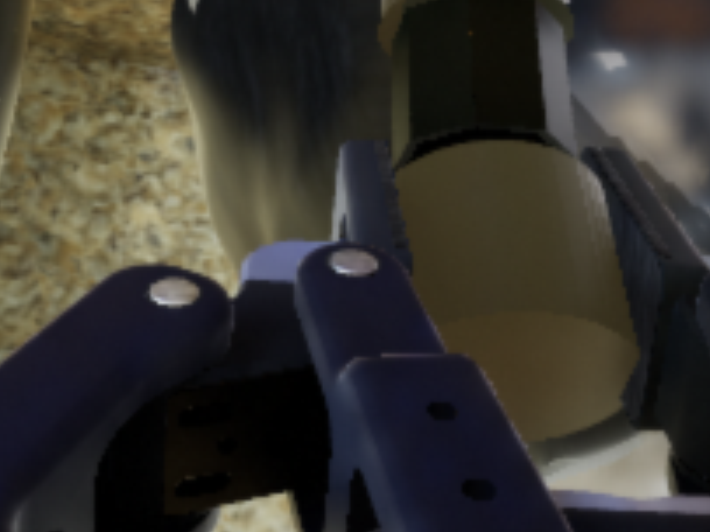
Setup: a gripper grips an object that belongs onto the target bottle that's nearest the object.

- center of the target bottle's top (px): (483, 164)
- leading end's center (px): (487, 211)
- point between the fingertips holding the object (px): (475, 201)
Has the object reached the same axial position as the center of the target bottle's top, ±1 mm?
no
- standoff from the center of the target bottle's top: 9.0 mm
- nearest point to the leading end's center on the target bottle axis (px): (487, 223)
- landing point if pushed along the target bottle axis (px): (483, 152)
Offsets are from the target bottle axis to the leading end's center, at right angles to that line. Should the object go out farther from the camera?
Yes
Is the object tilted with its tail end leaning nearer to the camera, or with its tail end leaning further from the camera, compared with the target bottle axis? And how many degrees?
13° nearer
